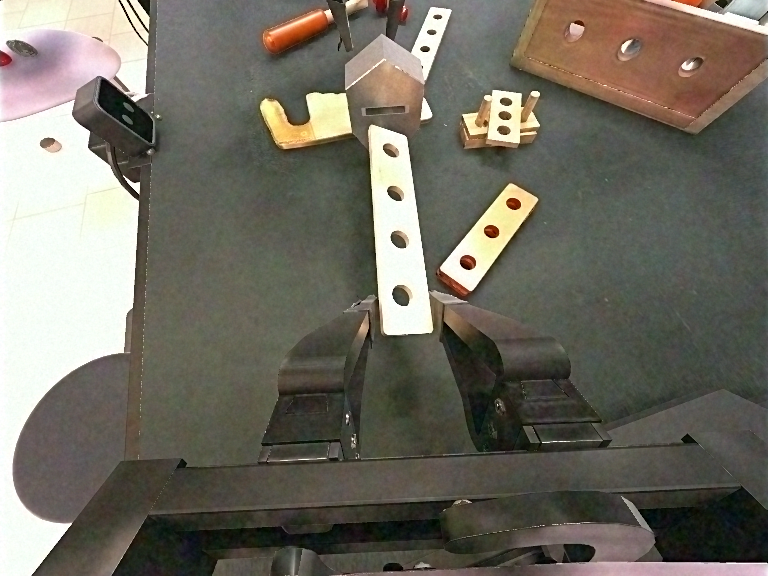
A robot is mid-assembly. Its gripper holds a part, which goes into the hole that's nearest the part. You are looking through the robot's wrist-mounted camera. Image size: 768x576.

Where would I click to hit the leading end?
[387, 132]
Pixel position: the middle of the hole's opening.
[385, 110]
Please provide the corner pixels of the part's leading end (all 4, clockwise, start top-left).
[370, 123], [406, 135], [403, 140], [368, 129]
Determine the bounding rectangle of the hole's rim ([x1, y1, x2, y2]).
[365, 105, 405, 115]
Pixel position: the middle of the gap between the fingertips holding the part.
[401, 295]
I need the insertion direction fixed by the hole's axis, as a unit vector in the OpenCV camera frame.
[-0.06, -0.94, 0.34]
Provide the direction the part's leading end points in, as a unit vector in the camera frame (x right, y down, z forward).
[-0.07, -0.93, 0.35]
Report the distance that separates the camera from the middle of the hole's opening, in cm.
22.8 cm
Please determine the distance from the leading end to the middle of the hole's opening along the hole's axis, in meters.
0.0190 m
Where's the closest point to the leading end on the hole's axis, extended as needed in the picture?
[387, 128]
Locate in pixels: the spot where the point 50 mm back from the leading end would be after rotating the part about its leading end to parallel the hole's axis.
[392, 186]
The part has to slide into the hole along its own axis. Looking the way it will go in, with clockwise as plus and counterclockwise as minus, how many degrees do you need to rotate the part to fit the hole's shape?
-23.2°
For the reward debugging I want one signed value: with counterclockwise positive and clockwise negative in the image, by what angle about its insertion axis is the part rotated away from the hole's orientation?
-23.2°
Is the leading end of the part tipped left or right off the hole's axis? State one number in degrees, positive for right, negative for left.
-0.7
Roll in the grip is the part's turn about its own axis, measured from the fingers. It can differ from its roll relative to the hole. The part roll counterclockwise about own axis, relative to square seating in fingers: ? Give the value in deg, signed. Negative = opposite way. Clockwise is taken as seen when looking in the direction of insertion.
-22.5
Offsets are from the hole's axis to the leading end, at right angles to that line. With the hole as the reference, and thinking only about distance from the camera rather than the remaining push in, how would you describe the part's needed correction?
Closer to the camera
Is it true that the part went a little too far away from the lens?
Yes
